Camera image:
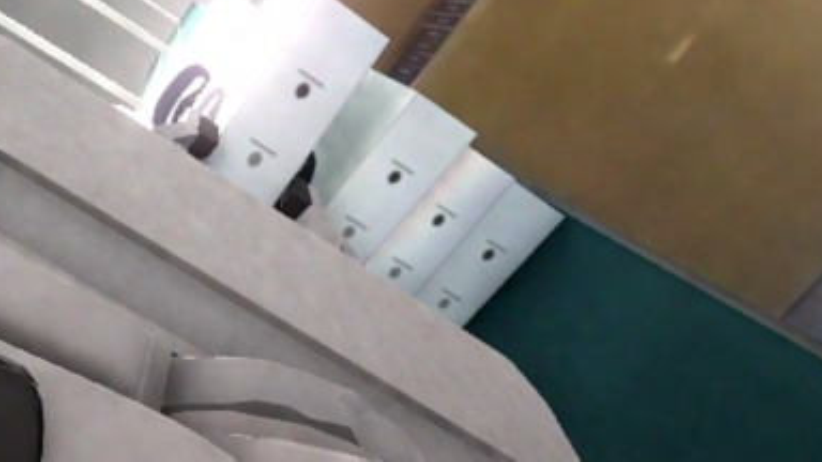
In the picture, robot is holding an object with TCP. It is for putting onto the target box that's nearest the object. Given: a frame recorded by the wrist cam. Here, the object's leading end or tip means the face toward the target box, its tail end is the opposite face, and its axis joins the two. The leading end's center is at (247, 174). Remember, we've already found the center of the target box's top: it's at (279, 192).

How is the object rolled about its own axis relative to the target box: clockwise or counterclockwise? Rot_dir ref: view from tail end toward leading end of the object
Counterclockwise

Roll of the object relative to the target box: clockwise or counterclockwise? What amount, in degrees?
7 deg counterclockwise

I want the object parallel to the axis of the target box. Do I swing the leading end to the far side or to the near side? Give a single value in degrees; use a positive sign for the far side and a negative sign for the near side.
0

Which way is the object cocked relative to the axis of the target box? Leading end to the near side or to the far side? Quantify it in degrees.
0 deg

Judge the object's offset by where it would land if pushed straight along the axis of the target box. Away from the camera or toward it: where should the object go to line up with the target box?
Away from it

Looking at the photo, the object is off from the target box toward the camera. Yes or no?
Yes

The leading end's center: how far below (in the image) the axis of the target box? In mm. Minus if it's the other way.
1

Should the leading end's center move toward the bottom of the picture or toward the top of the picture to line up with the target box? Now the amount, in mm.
1 mm up

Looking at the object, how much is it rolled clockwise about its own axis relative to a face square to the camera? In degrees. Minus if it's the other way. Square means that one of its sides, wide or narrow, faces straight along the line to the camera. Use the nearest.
11

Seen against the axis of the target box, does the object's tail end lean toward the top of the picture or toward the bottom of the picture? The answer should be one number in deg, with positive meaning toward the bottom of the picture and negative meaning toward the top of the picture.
-1

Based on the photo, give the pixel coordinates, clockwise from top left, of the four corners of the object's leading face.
(312, 33), (390, 39), (155, 373), (155, 261)

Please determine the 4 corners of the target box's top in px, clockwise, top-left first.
(344, 55), (417, 90), (198, 363), (194, 255)

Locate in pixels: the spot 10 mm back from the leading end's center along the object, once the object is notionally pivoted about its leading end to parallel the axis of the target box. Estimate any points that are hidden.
(230, 164)

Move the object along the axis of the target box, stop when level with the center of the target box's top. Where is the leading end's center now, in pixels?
(293, 202)
